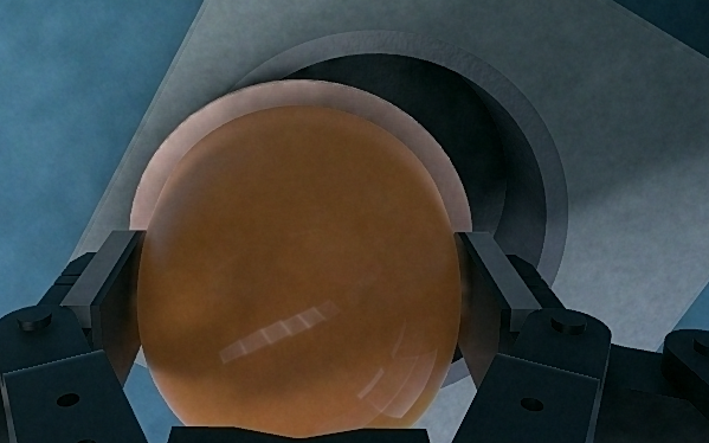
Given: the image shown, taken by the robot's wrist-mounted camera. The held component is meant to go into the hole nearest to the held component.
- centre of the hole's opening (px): (370, 228)
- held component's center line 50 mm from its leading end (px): (296, 378)
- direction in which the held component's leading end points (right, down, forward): [0.03, -0.31, 0.95]
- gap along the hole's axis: 4.7 mm
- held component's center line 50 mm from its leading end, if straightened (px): (303, 358)
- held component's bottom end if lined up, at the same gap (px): (372, 235)
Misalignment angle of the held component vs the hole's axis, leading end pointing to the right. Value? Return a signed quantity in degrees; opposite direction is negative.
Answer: 2
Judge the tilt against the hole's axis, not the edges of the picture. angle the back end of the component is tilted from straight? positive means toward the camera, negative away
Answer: -4°
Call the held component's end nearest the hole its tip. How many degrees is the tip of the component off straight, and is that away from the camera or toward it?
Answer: 4°, toward the camera
